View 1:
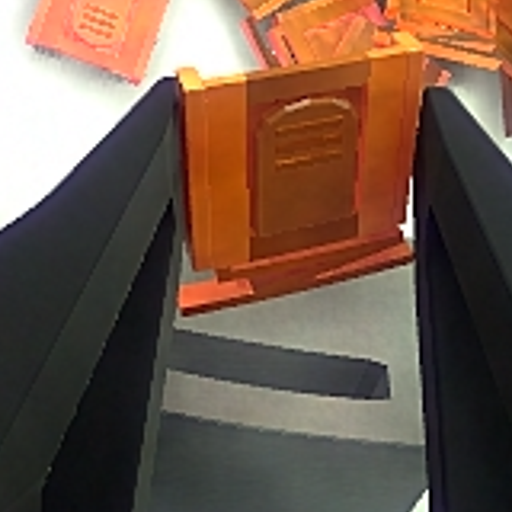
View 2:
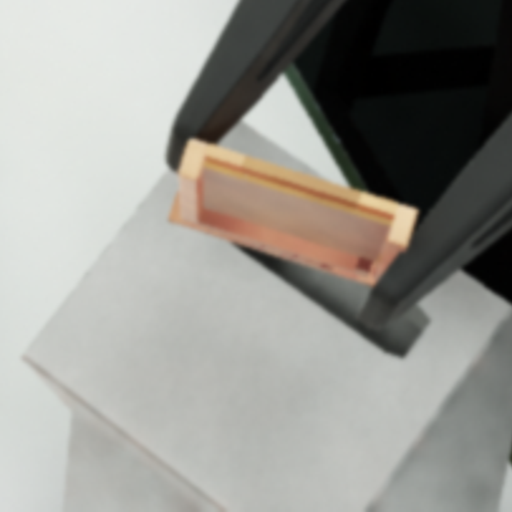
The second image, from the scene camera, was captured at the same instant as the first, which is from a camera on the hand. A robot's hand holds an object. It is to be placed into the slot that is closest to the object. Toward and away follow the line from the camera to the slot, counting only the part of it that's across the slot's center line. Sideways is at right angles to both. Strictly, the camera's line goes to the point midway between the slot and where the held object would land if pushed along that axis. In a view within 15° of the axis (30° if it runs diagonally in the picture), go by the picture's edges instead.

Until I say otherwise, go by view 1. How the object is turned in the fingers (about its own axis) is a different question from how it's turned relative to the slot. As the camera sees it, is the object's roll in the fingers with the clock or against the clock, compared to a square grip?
against the clock

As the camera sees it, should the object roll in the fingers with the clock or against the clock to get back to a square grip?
with the clock

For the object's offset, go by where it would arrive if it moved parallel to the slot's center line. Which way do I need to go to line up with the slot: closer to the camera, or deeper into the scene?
Closer to the camera.

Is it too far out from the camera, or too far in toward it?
Too far out from the camera, 2.2 mm.

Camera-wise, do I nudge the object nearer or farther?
nearer

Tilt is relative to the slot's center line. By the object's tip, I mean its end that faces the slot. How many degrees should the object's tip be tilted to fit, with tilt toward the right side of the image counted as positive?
-12.4°

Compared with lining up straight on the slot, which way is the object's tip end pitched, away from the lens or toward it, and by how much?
Away from the lens, 3.4°

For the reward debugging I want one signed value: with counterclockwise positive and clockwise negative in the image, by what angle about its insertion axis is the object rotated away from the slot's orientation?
19.7°

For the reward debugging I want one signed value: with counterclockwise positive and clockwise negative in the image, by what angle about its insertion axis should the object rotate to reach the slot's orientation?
-19.7°

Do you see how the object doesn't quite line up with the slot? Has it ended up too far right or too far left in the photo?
It's ended up too far left.
